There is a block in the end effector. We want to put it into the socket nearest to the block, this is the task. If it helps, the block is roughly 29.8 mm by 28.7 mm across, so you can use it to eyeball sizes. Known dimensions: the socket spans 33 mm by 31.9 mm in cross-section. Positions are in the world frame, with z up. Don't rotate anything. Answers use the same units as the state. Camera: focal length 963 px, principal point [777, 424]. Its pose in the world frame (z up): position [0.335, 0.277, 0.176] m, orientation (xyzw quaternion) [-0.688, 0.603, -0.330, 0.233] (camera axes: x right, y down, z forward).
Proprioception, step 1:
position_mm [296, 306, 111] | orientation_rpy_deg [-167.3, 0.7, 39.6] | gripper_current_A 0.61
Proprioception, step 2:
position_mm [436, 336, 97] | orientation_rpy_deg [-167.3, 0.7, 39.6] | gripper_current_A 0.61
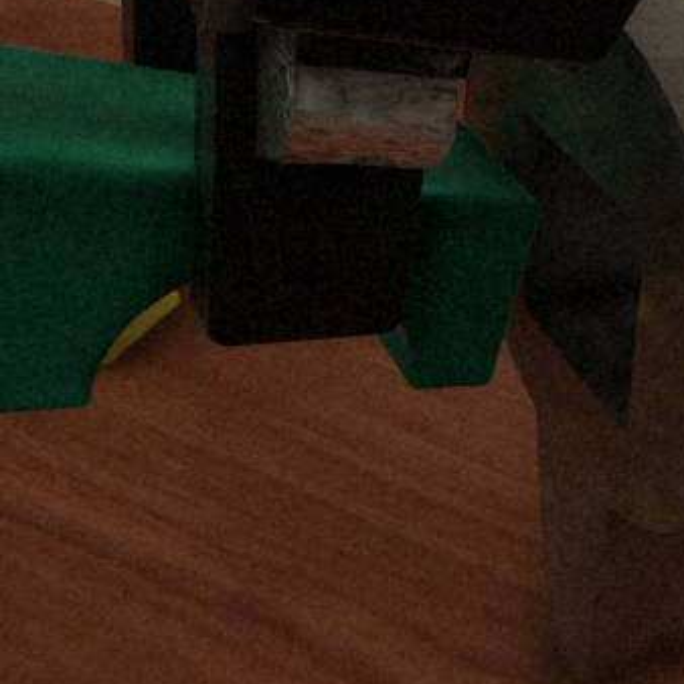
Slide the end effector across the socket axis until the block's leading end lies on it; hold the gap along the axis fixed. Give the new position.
[421, 324, 103]
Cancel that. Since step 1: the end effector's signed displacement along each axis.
[140, 30, -14]
